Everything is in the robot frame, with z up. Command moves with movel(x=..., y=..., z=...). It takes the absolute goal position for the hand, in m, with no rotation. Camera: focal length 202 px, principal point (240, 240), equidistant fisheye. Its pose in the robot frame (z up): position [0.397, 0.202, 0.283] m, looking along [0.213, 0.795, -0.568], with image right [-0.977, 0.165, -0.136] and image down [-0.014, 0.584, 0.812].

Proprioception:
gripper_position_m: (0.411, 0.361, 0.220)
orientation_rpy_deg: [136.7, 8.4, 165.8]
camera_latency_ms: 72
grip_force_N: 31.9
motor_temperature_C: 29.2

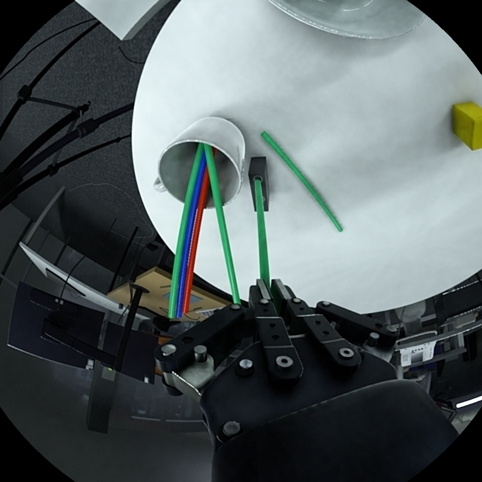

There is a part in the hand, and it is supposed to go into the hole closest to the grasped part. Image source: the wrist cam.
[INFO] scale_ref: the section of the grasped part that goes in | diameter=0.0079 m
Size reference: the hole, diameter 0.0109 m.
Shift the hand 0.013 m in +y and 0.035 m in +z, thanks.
movel(x=0.411, y=0.374, z=0.255)
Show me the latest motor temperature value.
29.2 C
